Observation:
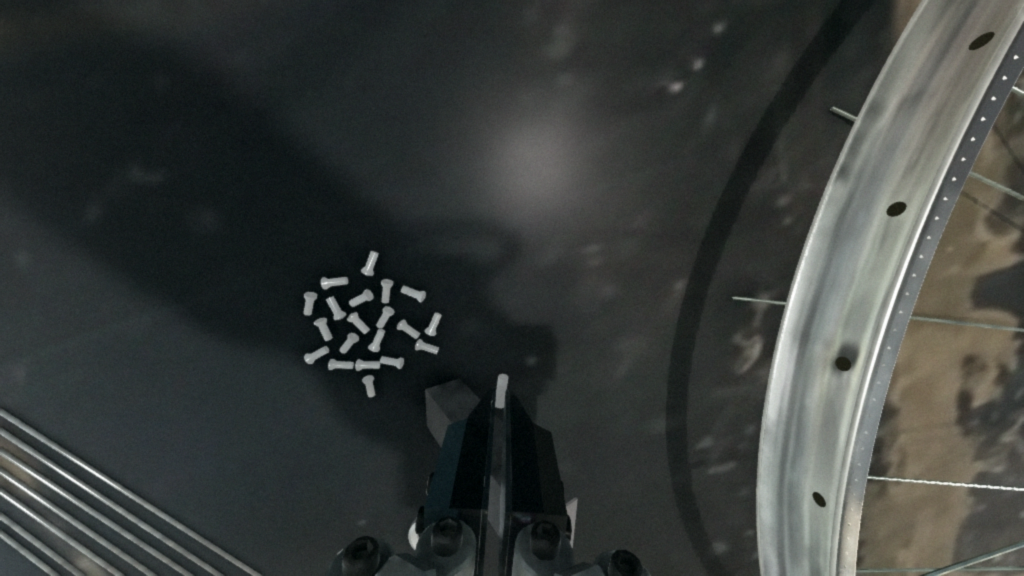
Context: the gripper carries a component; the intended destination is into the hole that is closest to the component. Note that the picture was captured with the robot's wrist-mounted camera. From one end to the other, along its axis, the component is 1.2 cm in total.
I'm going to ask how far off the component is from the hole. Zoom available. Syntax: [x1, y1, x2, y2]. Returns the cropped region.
[400, 330, 570, 500]
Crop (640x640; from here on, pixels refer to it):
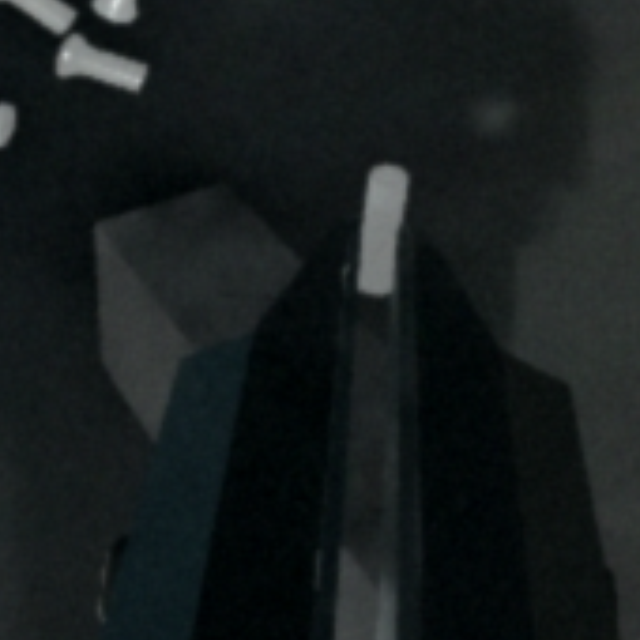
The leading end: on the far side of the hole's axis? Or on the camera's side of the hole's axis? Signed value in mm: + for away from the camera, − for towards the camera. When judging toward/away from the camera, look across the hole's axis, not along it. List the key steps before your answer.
Leading end at x=373, y=281, hole at x=392, y=479
Gap along the axis ≈ 25.6 mm
Pushed straight in, it lands at x=369, y=493
Its miss has a component of 14.0 px towards the camera
Scale that way ≈ 7.26 px/mm
Offset = 14.0 / 7.26 = 1.9 mm
Answer: -1.9
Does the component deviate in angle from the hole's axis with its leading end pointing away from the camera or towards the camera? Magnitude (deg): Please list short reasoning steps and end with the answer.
Leading end at x=373, y=281
10 mm back along its center line: x=386, y=196
If it were straight, that would be at x=375, y=192
The difference has a component of 3.2 px towards the camera
At about 5.59 px/mm, that's 3.2 / 5.59 = 0.6 mm
Its rear end leans asin(0.6 / 10) = 3° that way, so its leading end points away from the camera
Answer: Away, 3°
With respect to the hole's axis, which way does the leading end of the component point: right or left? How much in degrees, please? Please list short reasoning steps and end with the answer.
Leading end at x=373, y=281
10 mm back along its center line: x=386, y=196
If it were straight, that would be at x=375, y=192
The difference has a component of 10.3 px right
At about 10.31 px/mm, that's 10.3 / 10.31 = 1.0 mm
Its rear end leans asin(1.0 / 10) = 6° that way, so its leading end points left
Answer: Left, 6°
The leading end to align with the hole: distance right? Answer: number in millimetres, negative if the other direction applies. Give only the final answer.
+2.4
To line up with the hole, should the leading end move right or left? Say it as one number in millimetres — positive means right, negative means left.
+2.4
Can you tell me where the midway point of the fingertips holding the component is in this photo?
x=378, y=236
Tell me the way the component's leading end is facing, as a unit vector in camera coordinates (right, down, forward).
[-0.13, 0.94, 0.32]
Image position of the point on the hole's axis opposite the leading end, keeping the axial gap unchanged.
x=397, y=270
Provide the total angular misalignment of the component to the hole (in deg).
7°
